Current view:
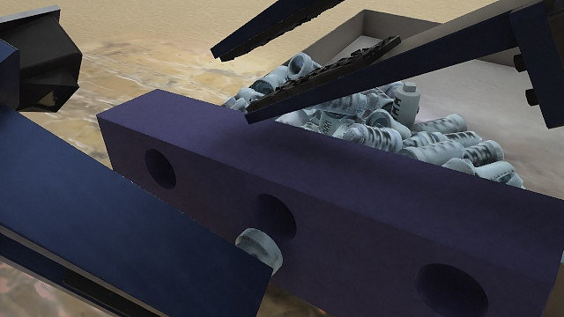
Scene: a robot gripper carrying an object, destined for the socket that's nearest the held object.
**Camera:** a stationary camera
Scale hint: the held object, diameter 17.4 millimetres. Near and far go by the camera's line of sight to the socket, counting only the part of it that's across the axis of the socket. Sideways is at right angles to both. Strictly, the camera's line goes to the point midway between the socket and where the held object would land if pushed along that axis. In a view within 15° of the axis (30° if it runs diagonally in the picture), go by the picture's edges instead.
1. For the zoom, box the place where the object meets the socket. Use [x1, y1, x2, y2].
[180, 157, 340, 317]
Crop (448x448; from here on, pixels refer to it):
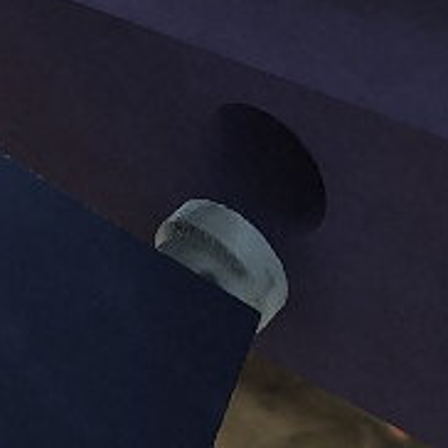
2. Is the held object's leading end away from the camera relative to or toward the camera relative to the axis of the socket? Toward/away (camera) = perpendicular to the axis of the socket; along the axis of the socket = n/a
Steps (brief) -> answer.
Leading end at x=233, y=254, socket at x=261, y=171
Gap along the axis ≈ 3.0 mm
Pushed straight in, it lands at x=248, y=240
Its miss has a component of 55.7 px away from the camera
Scale that way ≈ 4.7 px/mm
Offset = 55.7 / 4.7 = 11.9 mm
So: away
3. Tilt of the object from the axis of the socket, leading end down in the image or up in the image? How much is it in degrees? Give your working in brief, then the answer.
Leading end at x=233, y=254
10 mm back along its center line: x=181, y=307
If it were straight, that would be at x=181, y=303
The difference has a component of 3.2 px down in the image
At about 8.46 px/mm, that's 3.2 / 8.46 = 0.4 mm
Its rear end leans asin(0.4 / 10) = 2° that way, so its leading end points up in the image
So: 2° up
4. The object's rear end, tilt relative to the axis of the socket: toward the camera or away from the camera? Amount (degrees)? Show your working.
Leading end at x=233, y=254
10 mm back along its center line: x=181, y=307
If it were straight, that would be at x=181, y=303
The difference has a component of 3.1 px away from the camera
At about 4.23 px/mm, that's 3.1 / 4.23 = 0.7 mm
Its rear end leans asin(0.7 / 10) = 4° that way, so its leading end points toward the camera
So: 4° away
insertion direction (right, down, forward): [0.59, -0.44, 0.67]
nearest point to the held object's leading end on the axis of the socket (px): x=246, y=185
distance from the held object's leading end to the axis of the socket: 12.9 mm
